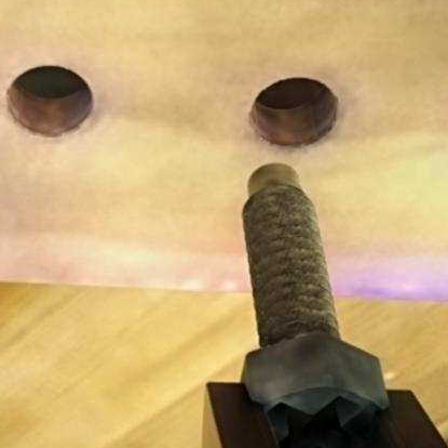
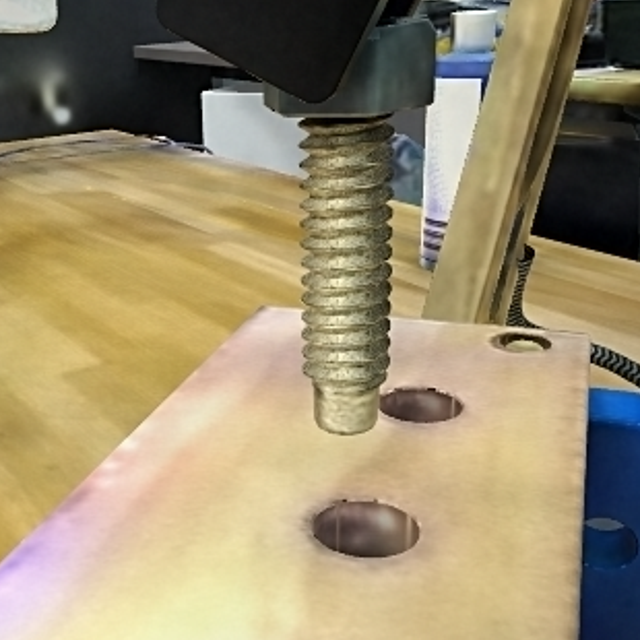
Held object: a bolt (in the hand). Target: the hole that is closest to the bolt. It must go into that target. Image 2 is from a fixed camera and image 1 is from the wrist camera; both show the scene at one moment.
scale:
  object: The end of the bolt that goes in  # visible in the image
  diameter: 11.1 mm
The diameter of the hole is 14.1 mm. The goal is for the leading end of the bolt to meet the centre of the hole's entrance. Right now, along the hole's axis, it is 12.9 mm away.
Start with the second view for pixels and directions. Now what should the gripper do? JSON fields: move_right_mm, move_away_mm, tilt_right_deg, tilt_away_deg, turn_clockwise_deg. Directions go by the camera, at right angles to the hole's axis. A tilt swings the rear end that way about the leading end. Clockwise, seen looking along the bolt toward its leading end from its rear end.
{"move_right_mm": 2.9, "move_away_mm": -4.8, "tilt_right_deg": 1, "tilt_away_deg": 0, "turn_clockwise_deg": 0}
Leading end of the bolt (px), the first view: (273, 180)
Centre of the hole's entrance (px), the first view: (293, 113)
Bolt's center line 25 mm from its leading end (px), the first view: (290, 291)
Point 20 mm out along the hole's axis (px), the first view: (307, 192)
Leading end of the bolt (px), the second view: (345, 423)
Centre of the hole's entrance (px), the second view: (365, 526)
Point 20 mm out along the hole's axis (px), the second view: (368, 390)
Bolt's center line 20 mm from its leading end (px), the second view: (345, 281)
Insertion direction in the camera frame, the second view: [0.05, 0.93, 0.37]
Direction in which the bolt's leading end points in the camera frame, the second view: [0.06, 0.93, 0.37]
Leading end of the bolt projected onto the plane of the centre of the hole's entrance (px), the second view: (344, 506)
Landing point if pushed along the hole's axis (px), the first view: (265, 131)
